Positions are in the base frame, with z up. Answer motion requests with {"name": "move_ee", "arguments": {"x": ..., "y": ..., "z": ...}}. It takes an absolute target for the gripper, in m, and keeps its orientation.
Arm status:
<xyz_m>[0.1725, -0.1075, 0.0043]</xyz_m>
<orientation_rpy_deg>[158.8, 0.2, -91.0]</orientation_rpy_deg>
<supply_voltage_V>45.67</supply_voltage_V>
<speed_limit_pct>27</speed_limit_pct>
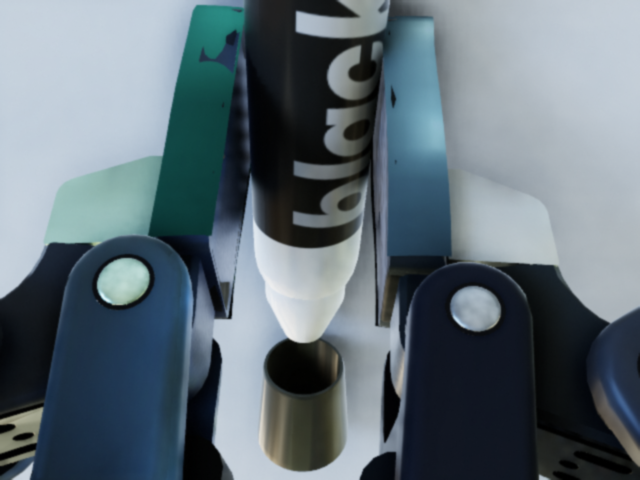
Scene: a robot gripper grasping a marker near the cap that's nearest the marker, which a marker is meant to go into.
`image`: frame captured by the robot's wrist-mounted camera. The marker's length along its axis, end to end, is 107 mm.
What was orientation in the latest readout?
[158.8, 0.2, -91.0]

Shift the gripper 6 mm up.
{"name": "move_ee", "arguments": {"x": 0.1725, "y": -0.1075, "z": 0.0103}}
